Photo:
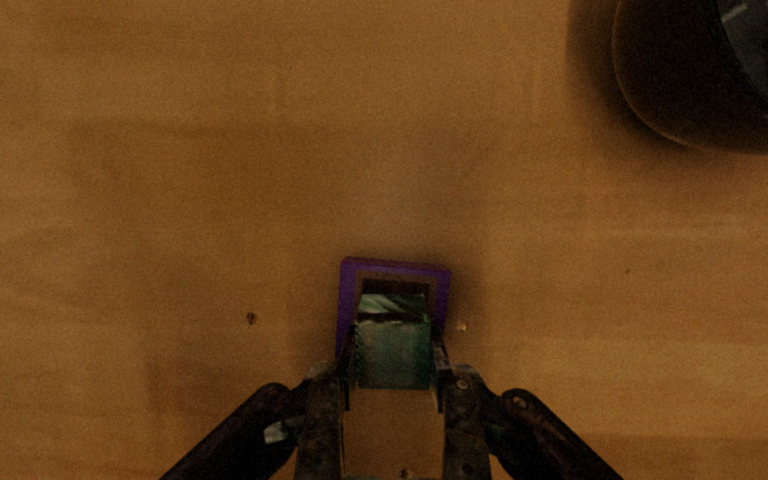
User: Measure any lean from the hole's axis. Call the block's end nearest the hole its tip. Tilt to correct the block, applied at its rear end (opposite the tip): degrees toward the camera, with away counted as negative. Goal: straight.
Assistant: 7°

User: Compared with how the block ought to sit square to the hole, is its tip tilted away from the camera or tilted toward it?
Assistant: Toward it

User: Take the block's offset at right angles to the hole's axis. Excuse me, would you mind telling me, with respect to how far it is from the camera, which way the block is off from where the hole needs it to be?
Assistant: Too far from the camera

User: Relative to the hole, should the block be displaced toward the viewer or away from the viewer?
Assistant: Toward the viewer

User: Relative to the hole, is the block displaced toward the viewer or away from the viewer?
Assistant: Away from the viewer

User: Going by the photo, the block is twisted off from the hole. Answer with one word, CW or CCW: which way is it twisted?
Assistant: CCW

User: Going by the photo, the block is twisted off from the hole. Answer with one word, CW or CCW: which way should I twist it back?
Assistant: CW

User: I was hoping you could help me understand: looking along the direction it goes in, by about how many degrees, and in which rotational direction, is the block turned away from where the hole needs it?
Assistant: 6° counterclockwise
